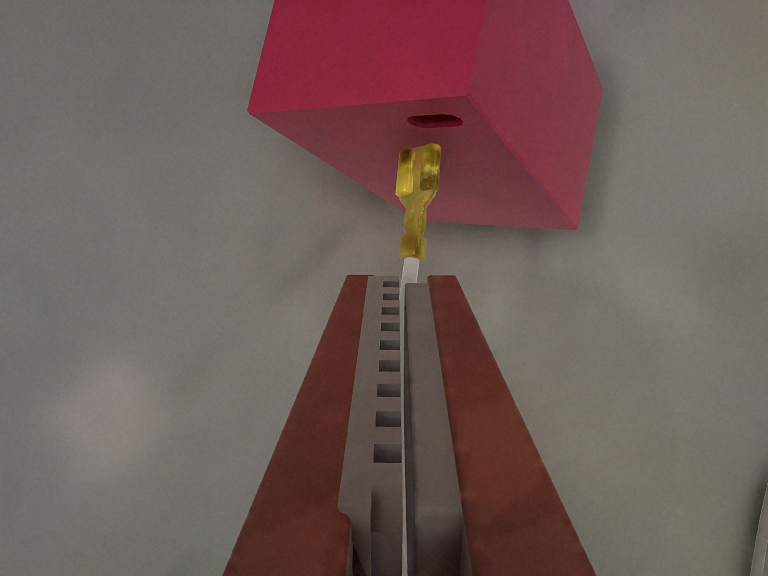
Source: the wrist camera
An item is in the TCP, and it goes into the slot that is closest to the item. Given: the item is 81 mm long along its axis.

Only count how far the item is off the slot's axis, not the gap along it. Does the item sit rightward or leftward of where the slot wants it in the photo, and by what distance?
Leftward, 1.4 mm
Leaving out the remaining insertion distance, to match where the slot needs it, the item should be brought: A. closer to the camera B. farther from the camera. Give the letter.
A
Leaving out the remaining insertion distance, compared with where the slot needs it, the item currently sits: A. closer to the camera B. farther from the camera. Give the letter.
B
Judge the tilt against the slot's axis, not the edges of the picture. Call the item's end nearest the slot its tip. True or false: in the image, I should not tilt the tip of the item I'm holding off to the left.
True
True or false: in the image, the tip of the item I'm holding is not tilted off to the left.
False
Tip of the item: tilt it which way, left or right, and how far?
9° to the right
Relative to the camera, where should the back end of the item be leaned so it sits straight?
Away from the camera
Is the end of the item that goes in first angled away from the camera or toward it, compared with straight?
away
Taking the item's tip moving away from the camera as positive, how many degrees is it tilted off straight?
8°
